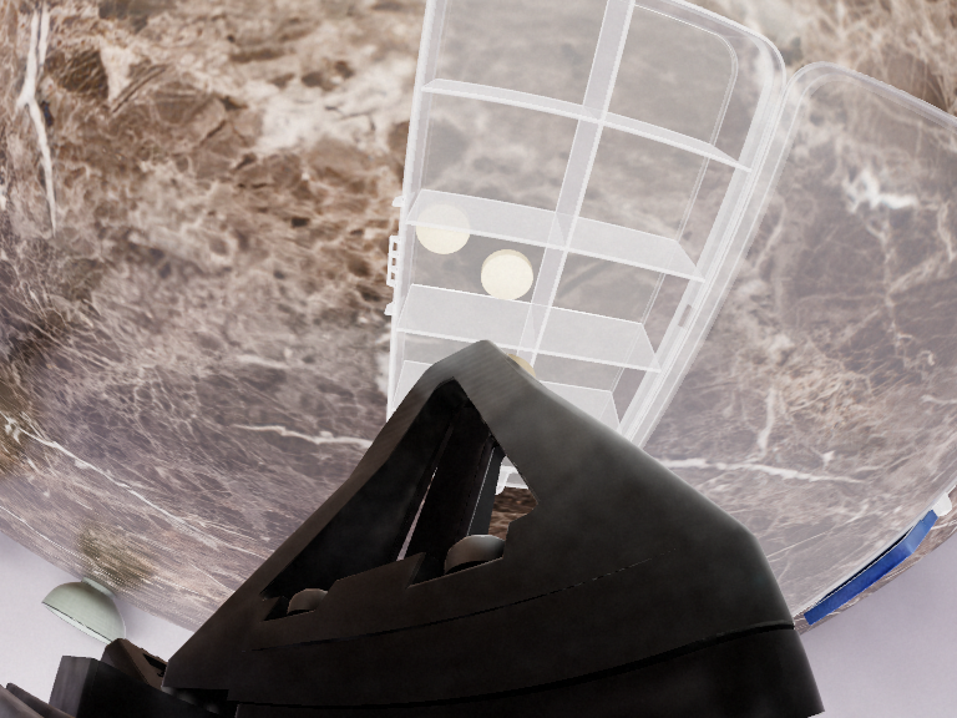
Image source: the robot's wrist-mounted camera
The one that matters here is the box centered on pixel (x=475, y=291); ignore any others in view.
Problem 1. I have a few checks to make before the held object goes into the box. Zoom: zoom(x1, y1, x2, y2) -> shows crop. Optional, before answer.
zoom(280, 110, 680, 510)
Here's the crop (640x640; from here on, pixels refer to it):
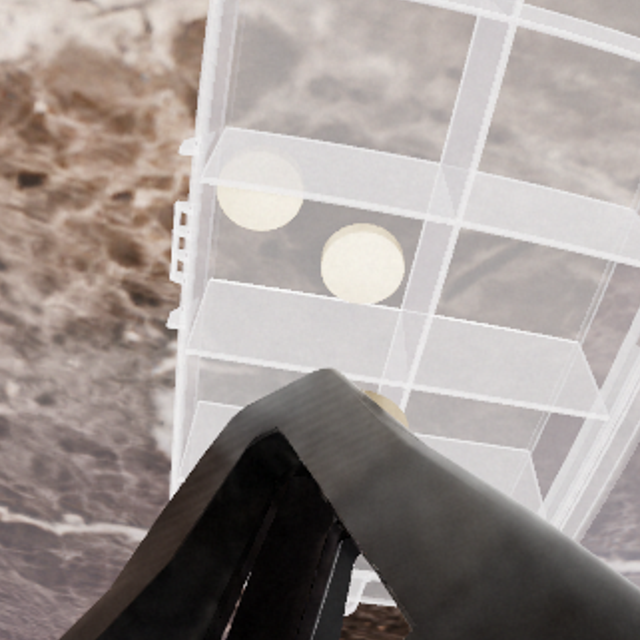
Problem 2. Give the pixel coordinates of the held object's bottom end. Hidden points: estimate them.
(365, 414)
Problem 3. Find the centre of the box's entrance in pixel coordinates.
(311, 290)
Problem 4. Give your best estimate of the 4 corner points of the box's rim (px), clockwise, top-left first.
(200, 183), (453, 226), (406, 384), (186, 349)
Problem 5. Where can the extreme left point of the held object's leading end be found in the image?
(322, 406)
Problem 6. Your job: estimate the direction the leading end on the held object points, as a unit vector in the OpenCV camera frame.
[0.24, -0.69, 0.68]
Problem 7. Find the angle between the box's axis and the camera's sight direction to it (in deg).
31
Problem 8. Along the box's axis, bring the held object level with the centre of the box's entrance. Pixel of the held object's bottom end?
(365, 396)
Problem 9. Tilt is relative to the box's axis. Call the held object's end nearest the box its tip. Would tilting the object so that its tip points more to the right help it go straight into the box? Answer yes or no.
no
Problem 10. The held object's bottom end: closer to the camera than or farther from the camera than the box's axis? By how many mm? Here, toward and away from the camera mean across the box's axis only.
16.6 mm farther
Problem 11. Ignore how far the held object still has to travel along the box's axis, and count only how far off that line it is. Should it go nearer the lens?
Yes
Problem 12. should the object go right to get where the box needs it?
no
